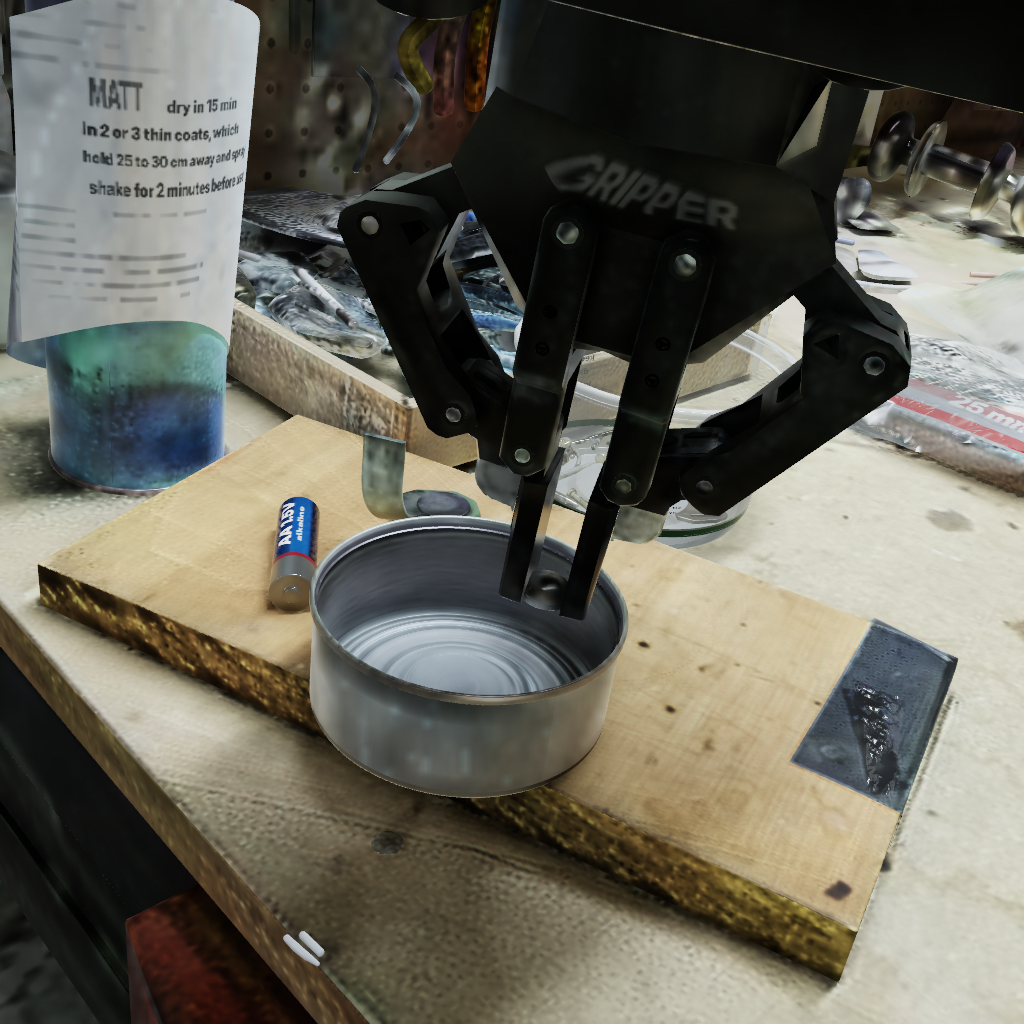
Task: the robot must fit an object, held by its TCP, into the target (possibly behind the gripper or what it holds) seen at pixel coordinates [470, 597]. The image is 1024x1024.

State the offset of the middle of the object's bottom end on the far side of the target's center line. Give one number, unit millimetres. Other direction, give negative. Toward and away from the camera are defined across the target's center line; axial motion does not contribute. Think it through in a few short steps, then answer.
Lower end at (544, 594), target at (470, 597)
Gap along the axis ≈ 6.0 mm
Pushed straight in, it lands at (541, 613)
Its miss has a component of 5.2 px to the near side
Scale that way ≈ 2.04 px/mm
Offset = 5.2 / 2.04 = 2.5 mm
=> -2.5
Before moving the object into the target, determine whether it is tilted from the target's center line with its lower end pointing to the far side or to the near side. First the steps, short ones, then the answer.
If it were straight, the object would be seen about 58° from end-on
It's seen about 55° from end-on
Its upper end leans 58 - 55 = 3° to the near side, so its lower end points to the far side
=> far side
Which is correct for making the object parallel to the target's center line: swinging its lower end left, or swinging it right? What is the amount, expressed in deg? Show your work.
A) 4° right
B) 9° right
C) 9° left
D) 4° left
Lower end at (544, 594)
10 mm back along its center line: (552, 564)
If it were straight, that would be at (550, 562)
The difference has a component of 2.5 px right
At about 3.83 px/mm, that's 2.5 / 3.83 = 0.7 mm
Its upper end leans asin(0.7 / 10) = 4° that way, so its lower end points left
=> A
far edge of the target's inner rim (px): (485, 522)
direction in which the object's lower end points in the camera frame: [-0.19, 0.83, 0.52]
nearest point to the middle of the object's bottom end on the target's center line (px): (473, 578)
